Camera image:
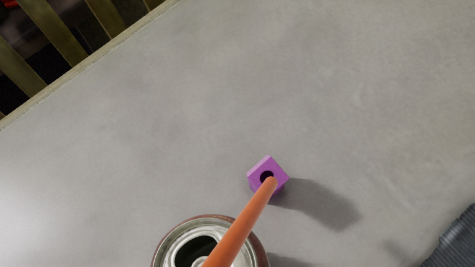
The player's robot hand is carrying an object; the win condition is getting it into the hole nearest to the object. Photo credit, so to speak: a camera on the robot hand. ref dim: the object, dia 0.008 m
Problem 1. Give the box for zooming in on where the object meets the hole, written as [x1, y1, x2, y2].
[210, 110, 310, 210]
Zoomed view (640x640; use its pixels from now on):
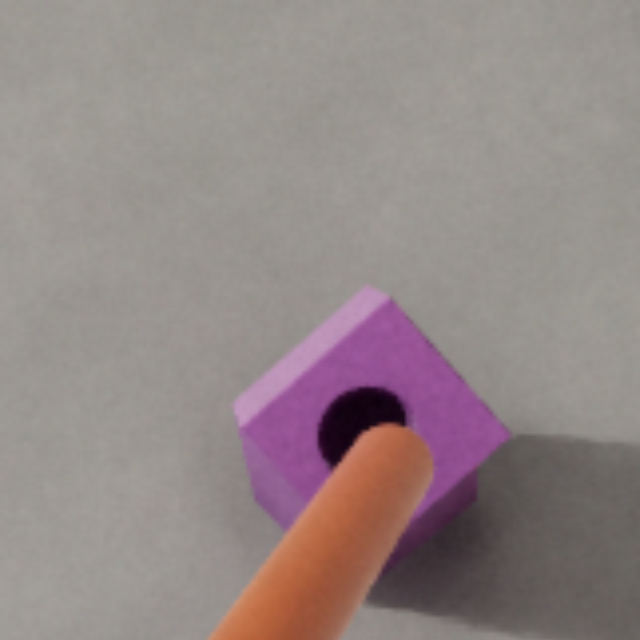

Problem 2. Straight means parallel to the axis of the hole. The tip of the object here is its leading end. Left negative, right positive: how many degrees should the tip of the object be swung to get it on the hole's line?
-13°

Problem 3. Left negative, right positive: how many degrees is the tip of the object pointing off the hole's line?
13°

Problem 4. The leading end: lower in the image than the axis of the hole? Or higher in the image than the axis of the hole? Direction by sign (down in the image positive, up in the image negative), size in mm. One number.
-0.3

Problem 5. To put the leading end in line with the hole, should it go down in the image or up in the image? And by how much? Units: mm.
down, 0.3 mm

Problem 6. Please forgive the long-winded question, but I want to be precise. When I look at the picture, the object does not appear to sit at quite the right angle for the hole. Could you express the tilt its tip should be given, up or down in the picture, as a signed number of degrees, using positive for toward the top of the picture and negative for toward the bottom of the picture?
-7°

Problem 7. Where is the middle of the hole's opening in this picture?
(368, 437)

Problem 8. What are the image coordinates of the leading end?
(392, 465)

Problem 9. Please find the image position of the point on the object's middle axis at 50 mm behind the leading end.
(299, 605)

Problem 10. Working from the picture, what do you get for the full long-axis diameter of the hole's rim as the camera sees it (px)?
102 px

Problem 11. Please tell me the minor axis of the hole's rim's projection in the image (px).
100 px

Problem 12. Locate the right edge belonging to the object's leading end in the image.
(434, 467)

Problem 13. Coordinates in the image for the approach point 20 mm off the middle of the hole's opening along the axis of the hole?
(383, 456)

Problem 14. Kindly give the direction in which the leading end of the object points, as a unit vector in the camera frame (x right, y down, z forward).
[0.22, -0.11, 0.97]

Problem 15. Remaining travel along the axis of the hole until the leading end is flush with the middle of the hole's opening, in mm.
Hard to tell from nearly end-on: about 14 to 44 mm. A side view would settle it.

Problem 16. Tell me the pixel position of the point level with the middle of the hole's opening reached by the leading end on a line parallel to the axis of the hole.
(367, 434)

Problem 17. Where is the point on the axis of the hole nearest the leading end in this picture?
(393, 467)
